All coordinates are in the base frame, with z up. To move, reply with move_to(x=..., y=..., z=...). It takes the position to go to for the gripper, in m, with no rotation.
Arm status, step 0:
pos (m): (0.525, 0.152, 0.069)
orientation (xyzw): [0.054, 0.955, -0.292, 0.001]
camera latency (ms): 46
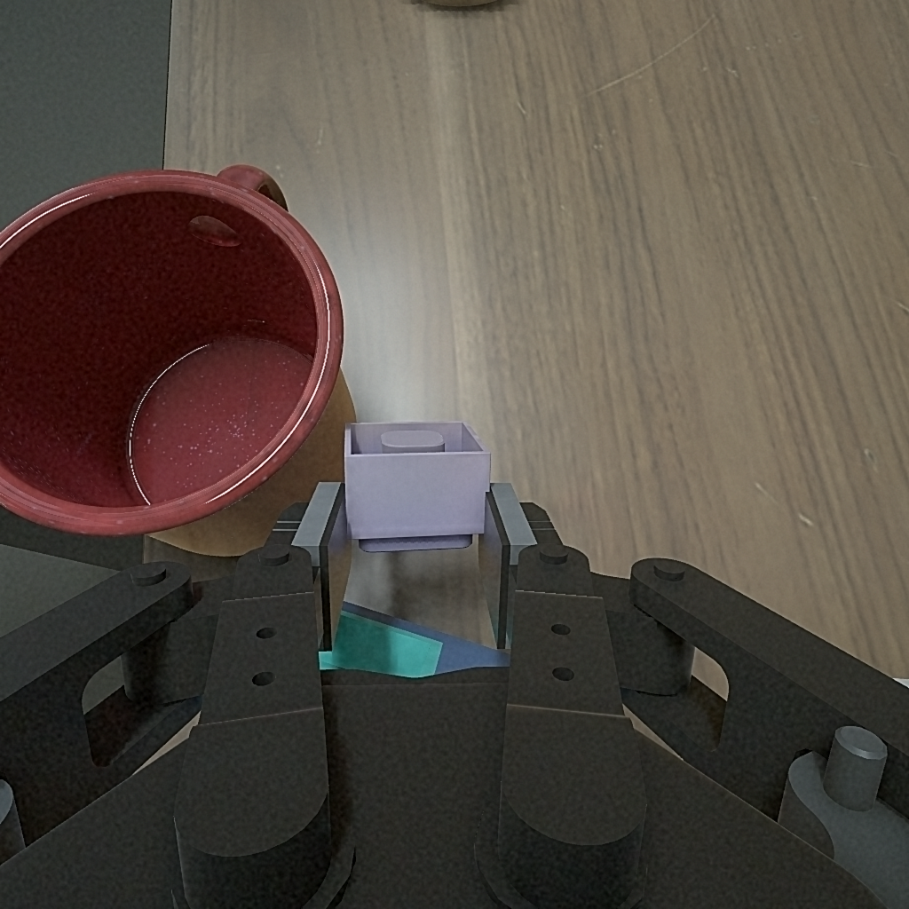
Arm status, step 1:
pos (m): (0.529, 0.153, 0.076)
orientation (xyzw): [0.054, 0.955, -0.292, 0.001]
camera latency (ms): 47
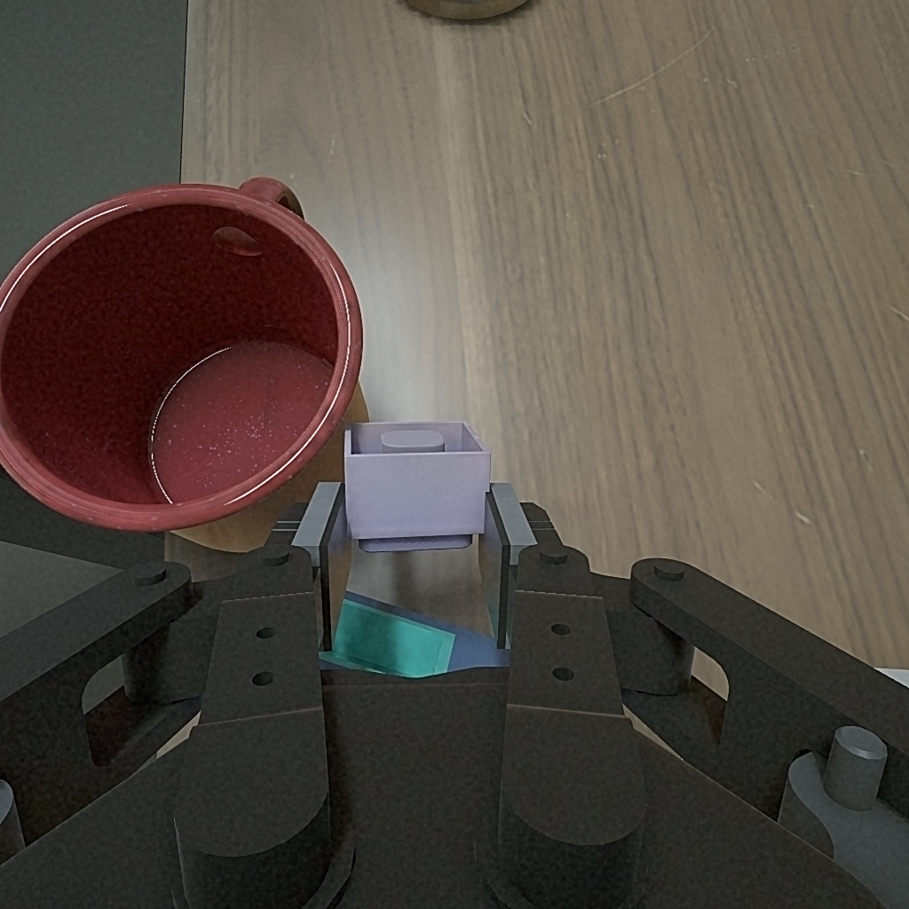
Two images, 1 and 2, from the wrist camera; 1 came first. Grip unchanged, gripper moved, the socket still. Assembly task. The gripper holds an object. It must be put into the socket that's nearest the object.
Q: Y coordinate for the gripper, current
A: 0.153 m
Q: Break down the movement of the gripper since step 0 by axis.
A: (0.004, 0.001, 0.007)
